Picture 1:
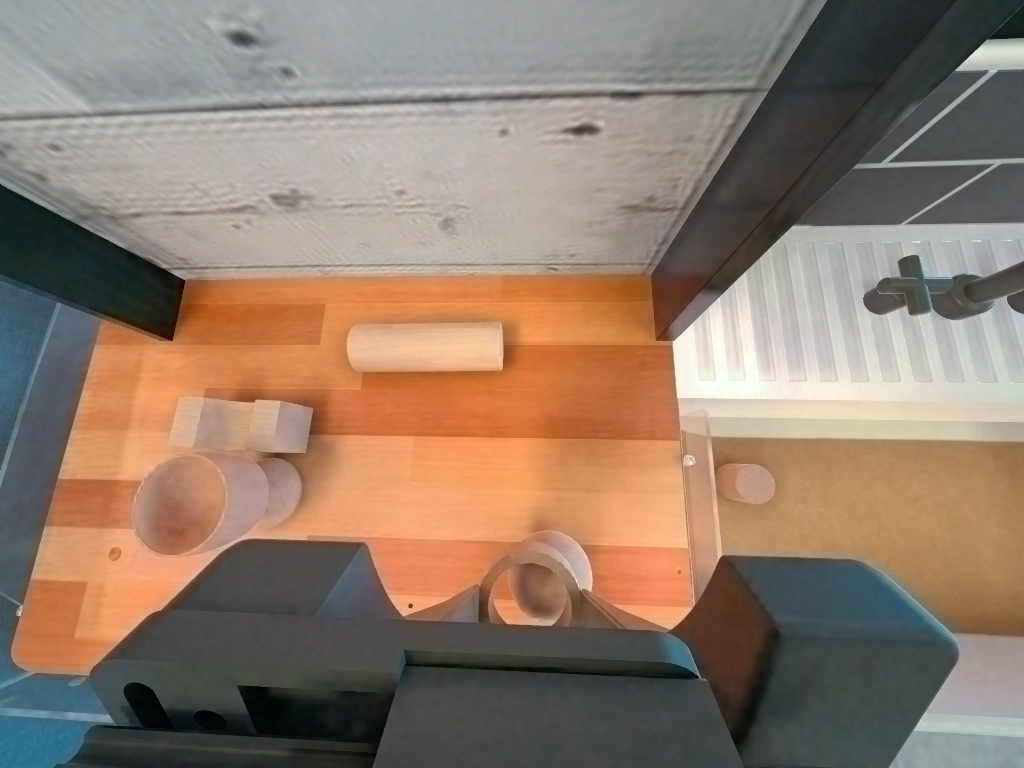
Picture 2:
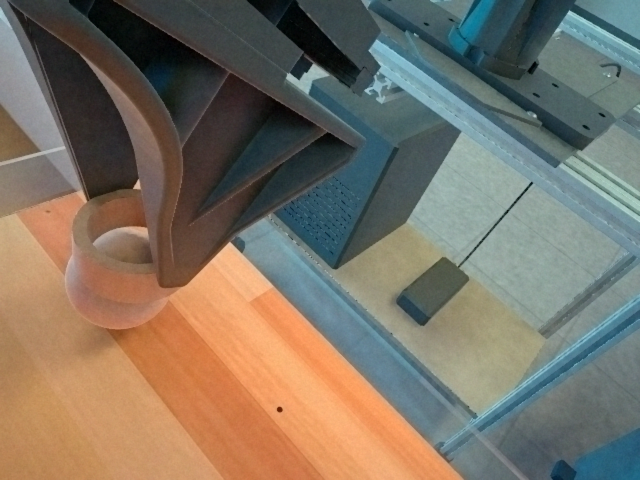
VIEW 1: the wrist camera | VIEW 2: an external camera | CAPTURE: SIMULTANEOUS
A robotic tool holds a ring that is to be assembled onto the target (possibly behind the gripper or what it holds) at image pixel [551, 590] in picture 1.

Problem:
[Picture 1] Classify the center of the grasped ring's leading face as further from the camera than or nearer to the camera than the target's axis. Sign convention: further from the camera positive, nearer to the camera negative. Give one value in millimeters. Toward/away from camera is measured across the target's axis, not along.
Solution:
-1
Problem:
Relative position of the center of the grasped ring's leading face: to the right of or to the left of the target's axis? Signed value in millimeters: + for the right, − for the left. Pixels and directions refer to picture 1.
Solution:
-10
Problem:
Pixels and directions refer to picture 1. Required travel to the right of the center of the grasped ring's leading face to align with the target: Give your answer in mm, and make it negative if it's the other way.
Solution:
+10
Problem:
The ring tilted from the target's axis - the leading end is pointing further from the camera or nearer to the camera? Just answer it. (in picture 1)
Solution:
Nearer
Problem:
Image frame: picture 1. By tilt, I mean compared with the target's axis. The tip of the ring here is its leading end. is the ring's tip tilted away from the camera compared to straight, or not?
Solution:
no
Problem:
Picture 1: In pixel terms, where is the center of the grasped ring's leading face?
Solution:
(529, 591)
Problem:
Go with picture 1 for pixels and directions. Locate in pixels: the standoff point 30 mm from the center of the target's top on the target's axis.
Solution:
(556, 621)
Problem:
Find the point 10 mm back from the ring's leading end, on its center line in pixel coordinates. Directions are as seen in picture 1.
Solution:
(529, 601)
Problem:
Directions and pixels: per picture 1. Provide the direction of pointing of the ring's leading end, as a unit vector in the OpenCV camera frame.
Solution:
[0.05, 0.17, 0.99]
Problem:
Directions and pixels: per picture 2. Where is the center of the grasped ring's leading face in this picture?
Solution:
(136, 257)
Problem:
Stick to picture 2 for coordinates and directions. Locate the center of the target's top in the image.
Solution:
(121, 245)
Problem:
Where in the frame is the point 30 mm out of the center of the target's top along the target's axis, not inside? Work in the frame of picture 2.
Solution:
(122, 187)
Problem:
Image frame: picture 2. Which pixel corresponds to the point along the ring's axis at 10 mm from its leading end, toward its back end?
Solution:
(137, 239)
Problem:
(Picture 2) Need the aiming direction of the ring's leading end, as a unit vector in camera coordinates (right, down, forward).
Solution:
[-0.31, 0.68, 0.66]
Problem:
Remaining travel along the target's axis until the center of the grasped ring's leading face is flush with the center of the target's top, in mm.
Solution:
3 mm
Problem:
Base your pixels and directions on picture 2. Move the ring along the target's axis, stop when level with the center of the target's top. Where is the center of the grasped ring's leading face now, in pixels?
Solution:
(136, 263)
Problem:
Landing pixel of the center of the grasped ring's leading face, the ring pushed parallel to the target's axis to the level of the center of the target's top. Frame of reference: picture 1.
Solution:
(529, 588)
